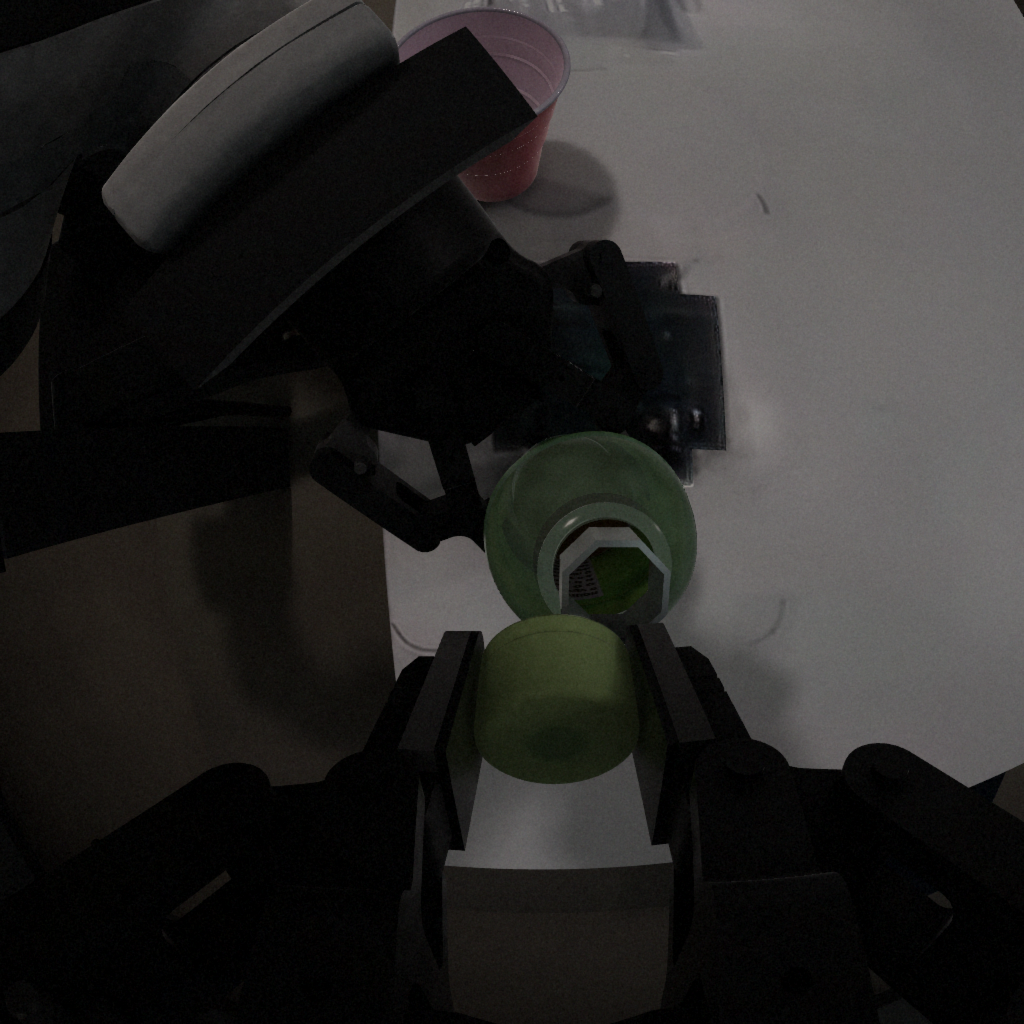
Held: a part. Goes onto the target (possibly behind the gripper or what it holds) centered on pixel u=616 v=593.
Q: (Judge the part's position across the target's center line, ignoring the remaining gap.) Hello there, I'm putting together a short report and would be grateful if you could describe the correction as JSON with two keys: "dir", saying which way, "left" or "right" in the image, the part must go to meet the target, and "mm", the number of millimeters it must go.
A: {"dir": "right", "mm": 15}

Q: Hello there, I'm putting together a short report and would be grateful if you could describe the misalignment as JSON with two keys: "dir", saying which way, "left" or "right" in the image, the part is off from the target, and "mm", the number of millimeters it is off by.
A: {"dir": "left", "mm": 15}

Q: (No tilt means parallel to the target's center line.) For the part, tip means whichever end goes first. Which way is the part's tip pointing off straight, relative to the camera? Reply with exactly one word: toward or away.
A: toward

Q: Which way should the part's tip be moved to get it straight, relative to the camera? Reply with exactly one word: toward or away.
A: away

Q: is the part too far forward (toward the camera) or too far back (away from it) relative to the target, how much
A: too far back, 10 mm

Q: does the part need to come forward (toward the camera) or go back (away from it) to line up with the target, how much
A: forward, 10 mm

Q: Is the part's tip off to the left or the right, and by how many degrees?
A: The right, 4°

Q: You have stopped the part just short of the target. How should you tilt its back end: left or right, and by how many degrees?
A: Right, 4°
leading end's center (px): [555, 670]
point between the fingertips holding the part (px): [555, 688]
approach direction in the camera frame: [0.06, -0.15, 0.99]
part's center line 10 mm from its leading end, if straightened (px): [556, 695]
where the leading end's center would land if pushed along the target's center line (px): [554, 653]
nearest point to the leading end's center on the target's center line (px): [622, 607]
